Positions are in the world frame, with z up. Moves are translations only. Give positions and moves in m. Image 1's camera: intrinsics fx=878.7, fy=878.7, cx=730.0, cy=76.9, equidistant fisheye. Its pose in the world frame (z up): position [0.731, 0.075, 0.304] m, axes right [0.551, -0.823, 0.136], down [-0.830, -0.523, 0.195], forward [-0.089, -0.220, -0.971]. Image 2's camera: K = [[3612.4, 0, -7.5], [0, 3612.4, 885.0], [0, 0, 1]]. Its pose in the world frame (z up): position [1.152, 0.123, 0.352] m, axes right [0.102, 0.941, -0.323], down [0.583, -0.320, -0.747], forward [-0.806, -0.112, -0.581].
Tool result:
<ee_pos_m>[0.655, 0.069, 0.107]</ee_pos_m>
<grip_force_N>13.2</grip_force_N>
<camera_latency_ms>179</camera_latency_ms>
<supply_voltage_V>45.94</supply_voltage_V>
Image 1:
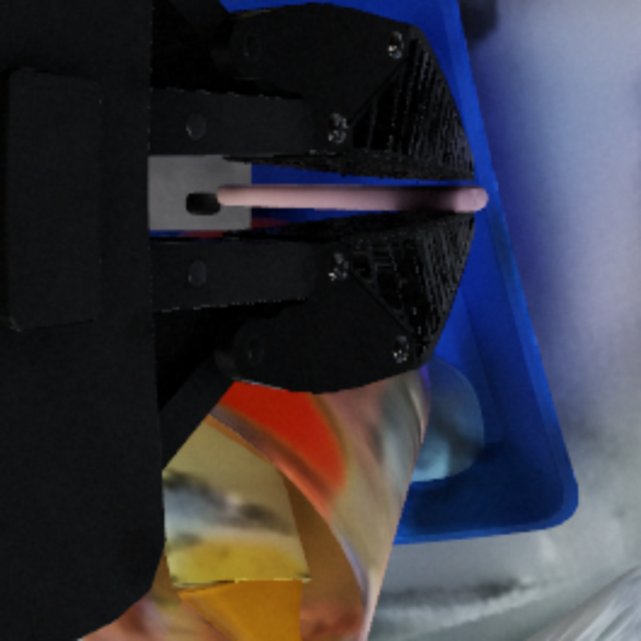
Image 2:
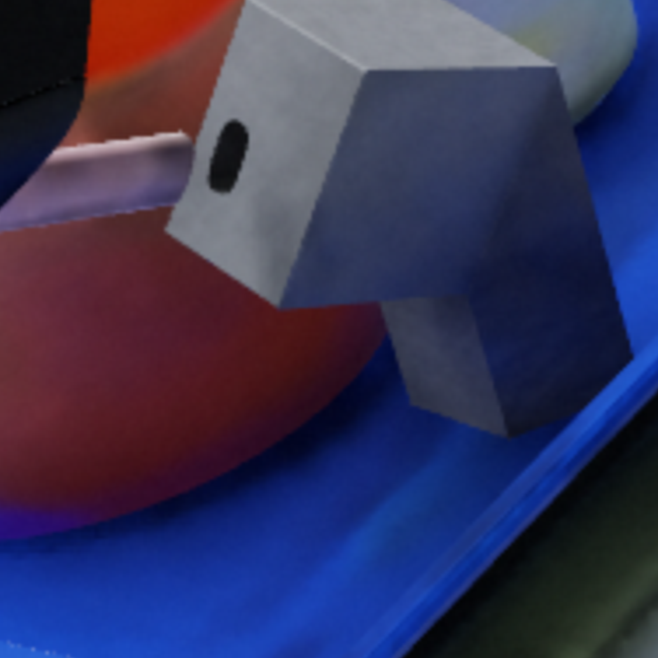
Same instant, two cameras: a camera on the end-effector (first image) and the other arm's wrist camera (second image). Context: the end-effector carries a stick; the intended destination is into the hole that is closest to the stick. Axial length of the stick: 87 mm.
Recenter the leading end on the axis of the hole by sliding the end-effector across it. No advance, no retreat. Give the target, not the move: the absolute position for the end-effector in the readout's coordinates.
[0.652, 0.067, 0.108]
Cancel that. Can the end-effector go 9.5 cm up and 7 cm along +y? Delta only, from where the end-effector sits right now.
[0.000, 0.070, 0.095]
